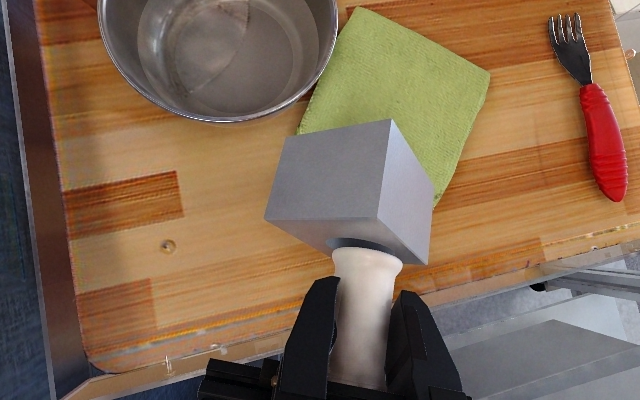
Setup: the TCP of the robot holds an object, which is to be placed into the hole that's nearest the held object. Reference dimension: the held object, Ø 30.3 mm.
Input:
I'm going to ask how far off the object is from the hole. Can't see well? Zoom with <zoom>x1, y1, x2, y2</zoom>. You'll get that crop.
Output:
<zoom>260, 180, 480, 400</zoom>
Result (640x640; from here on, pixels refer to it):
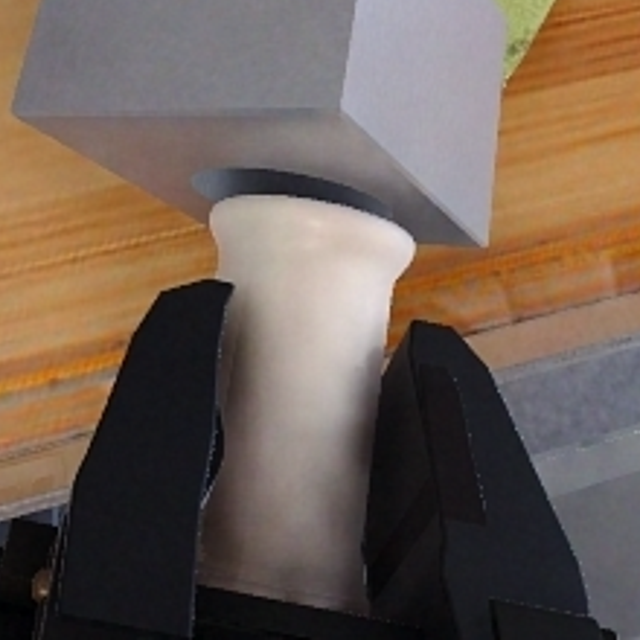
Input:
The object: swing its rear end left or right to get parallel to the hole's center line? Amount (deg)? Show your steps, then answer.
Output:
Leading end at [311, 223]
30 mm back along its center line: [280, 433]
If it were straight, that would be at [279, 433]
The difference has a component of 0.7 px right
At about 7.33 px/mm, that's 0.7 / 7.33 = 0.1 mm
Its rear end leans asin(0.1 / 30) = 0° that way
So: 0 degrees
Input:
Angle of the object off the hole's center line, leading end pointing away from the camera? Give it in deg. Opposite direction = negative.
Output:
0
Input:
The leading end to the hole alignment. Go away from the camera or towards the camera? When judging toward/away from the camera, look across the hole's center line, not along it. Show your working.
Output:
Leading end at [311, 223], hole at [289, 200]
Gap along the axis ≈ 3.8 mm
Pushed straight in, it lands at [315, 198]
Its miss has a component of 6.1 px towards the camera
Scale that way ≈ 1.66 px/mm
Offset = 6.1 / 1.66 = 3.7 mm
So: away
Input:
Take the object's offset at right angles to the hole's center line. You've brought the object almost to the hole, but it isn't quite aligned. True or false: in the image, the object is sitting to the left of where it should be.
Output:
False
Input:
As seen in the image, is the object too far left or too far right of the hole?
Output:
Too far right
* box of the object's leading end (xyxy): [212, 192, 415, 250]
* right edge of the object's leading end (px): [414, 241]
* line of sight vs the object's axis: 77 degrees
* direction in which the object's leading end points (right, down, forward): [0.20, -0.91, 0.36]
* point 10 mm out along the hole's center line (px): [279, 264]
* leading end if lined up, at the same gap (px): [285, 224]
